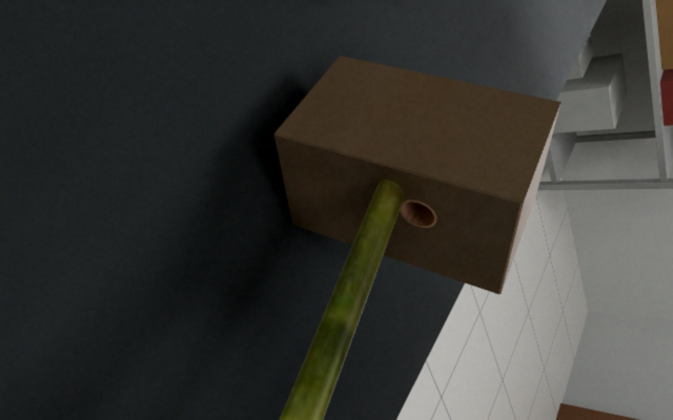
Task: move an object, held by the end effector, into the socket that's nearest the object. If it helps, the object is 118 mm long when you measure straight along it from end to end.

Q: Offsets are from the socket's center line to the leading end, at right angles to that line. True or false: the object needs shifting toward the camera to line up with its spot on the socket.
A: False
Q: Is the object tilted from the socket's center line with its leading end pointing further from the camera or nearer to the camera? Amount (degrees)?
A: Further, 3°
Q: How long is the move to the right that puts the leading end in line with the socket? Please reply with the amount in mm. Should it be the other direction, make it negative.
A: 8.7
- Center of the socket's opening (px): [418, 214]
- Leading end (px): [391, 189]
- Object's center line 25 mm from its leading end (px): [358, 265]
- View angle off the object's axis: 47°
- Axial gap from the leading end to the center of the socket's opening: 0.5 mm
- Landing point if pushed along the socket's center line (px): [392, 188]
